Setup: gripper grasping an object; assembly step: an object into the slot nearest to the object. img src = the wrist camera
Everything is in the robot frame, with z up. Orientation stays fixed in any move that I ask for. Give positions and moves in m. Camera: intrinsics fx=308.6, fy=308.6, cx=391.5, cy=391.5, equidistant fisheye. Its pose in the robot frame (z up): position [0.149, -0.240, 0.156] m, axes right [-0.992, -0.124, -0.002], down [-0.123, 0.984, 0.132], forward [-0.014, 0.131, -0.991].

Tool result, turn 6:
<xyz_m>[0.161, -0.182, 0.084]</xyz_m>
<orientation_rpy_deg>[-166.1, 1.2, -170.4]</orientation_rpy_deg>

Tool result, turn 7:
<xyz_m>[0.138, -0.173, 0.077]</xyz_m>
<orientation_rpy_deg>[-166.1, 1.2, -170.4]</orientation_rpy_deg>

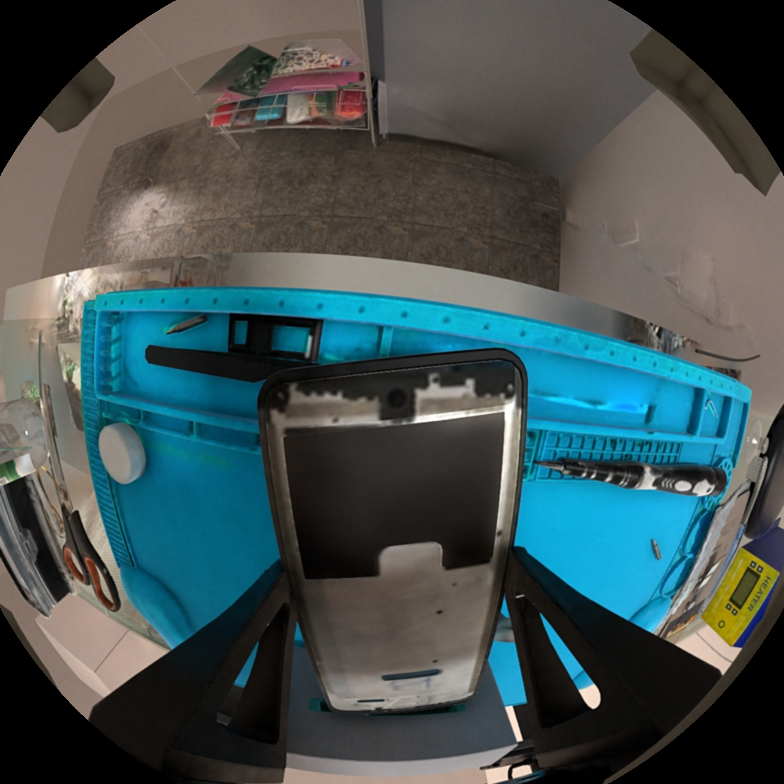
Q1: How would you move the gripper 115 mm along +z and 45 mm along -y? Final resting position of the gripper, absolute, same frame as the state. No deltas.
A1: [0.138, -0.218, 0.192]
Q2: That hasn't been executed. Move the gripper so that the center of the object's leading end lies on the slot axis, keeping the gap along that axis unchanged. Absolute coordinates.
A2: [0.144, -0.173, 0.075]
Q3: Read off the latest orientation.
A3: [-166.1, 1.2, -170.4]
